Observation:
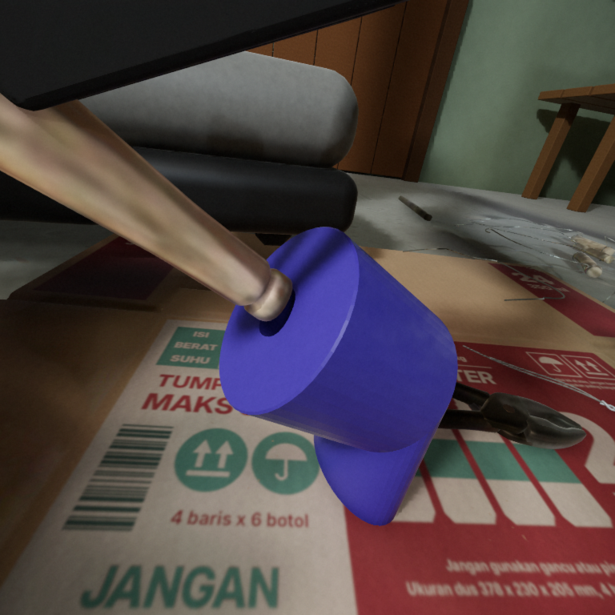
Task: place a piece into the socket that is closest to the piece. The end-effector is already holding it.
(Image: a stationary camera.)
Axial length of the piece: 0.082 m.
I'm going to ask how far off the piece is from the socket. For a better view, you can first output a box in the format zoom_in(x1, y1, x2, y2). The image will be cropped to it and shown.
zoom_in(40, 80, 360, 400)
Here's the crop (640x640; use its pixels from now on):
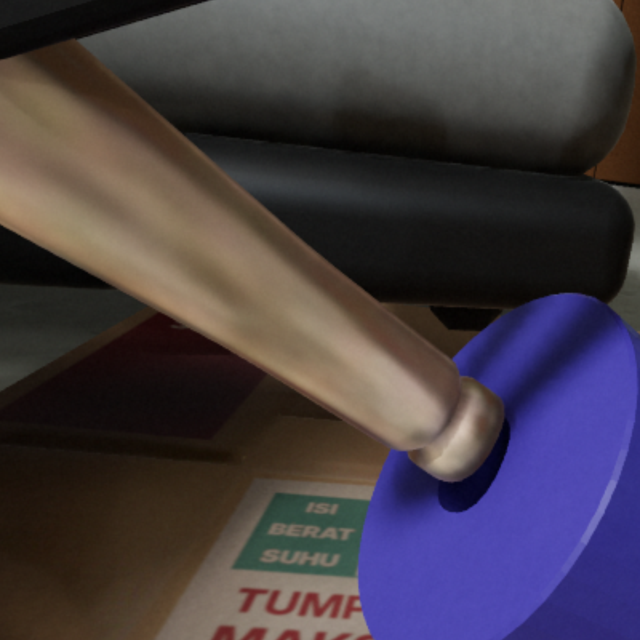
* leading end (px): [468, 437]
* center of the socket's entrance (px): [472, 461]
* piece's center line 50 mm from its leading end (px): [112, 187]
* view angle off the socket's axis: 60.1 deg
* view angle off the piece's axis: 53.9 deg
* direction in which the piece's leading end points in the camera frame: [0.59, 0.45, 0.67]
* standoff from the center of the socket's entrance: 3.0 mm
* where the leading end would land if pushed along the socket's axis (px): [483, 446]
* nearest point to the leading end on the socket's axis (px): [457, 453]

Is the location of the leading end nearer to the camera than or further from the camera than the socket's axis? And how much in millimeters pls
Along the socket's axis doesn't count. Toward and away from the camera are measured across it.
nearer, 0.5 mm

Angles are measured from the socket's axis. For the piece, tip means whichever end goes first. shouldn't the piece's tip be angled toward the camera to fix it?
yes

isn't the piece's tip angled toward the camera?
no

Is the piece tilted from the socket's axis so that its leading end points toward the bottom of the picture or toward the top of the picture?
down

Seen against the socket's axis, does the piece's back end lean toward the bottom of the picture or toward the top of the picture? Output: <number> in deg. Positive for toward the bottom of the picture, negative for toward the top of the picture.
-3.4
